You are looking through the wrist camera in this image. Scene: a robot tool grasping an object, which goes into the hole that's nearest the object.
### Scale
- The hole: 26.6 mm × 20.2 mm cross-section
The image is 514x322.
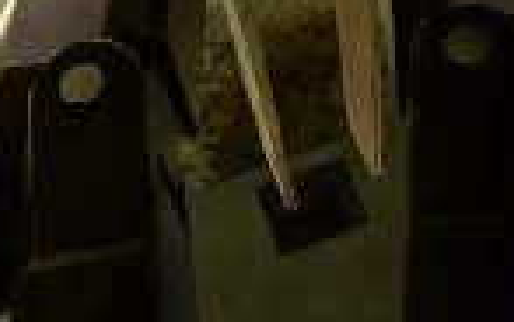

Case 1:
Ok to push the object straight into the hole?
Not yet. Swing the object's back end 5 deg right, pivoting on its leading end. Shift the object 2 mm left. Then slide it straight in.
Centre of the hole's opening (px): [312, 204]
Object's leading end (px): [323, 165]
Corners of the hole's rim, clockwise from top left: [255, 188], [343, 155], [370, 221], [279, 256]
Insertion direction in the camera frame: [-0.04, 0.50, 0.86]
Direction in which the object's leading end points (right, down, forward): [0.04, 0.52, 0.85]
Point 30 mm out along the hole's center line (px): [315, 170]
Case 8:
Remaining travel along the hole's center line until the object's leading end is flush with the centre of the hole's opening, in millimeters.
Can't tell exactly from this far: probably 11 to 41 mm. A closer look would settle it.
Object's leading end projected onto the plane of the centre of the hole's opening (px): [319, 206]
